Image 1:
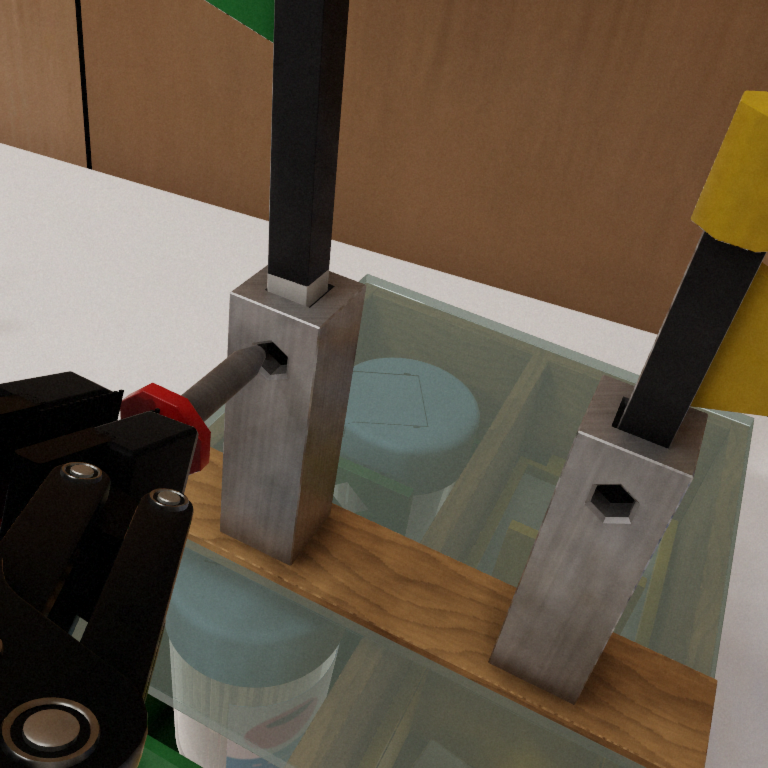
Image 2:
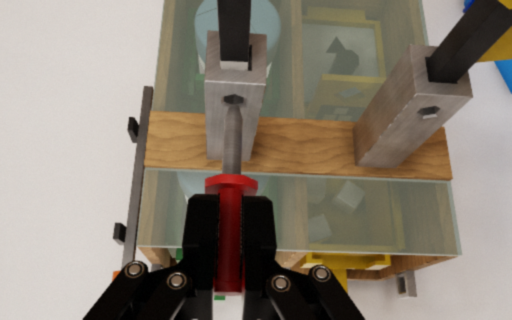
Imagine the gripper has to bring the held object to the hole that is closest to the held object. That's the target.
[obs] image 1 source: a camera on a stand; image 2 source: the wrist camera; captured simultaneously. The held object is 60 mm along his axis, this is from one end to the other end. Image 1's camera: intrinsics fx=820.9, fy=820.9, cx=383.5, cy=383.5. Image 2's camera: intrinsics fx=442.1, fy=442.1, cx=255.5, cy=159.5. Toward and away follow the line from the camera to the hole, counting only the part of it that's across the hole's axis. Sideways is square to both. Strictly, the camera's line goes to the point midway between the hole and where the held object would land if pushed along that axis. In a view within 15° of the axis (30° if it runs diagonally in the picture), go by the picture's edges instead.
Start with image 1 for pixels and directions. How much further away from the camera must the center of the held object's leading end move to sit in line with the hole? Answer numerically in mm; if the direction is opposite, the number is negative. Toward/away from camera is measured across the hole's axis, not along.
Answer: +4
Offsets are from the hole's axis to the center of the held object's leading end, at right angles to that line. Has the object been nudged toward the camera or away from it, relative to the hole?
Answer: Toward it
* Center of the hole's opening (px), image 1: (269, 360)
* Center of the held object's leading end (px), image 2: (234, 106)
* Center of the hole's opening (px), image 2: (233, 101)
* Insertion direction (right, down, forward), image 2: [0.01, -0.93, 0.37]
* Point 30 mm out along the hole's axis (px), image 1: (176, 444)
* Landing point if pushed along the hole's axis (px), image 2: (234, 94)
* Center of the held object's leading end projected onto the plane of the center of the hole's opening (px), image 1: (271, 341)
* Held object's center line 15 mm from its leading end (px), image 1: (213, 391)
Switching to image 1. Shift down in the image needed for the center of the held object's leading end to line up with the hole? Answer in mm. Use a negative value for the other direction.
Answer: +3
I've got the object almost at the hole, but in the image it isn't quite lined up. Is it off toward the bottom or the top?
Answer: top
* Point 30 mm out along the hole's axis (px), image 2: (230, 183)
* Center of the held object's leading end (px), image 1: (259, 352)
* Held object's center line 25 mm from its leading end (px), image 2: (231, 176)
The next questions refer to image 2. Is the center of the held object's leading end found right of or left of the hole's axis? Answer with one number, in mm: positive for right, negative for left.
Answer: 0
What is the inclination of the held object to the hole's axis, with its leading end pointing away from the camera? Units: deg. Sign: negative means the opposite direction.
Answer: +1
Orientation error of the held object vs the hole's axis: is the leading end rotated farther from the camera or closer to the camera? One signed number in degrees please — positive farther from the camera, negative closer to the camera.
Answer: +1
